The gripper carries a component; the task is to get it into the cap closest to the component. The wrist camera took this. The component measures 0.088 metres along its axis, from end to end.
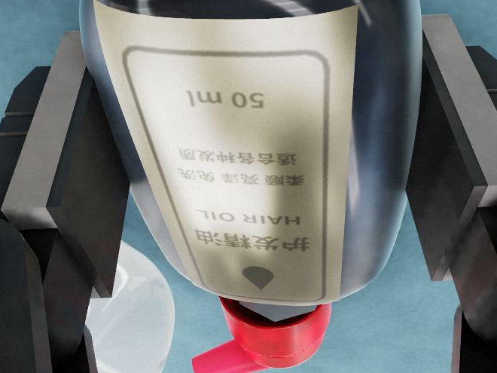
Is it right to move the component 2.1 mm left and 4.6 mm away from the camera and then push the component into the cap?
Not yet. Tilt the component's tail end 5° away from the camera, pivoting on its leading end. Then make that move, and push it straight in.
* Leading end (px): [281, 273]
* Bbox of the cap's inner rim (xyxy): [223, 237, 323, 321]
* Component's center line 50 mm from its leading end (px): [264, 139]
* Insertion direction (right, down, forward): [0.09, 0.68, 0.72]
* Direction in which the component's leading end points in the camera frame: [0.07, 0.62, 0.78]
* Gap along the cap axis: 7.7 mm
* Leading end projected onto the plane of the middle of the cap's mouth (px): [283, 290]
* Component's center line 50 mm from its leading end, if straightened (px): [261, 122]
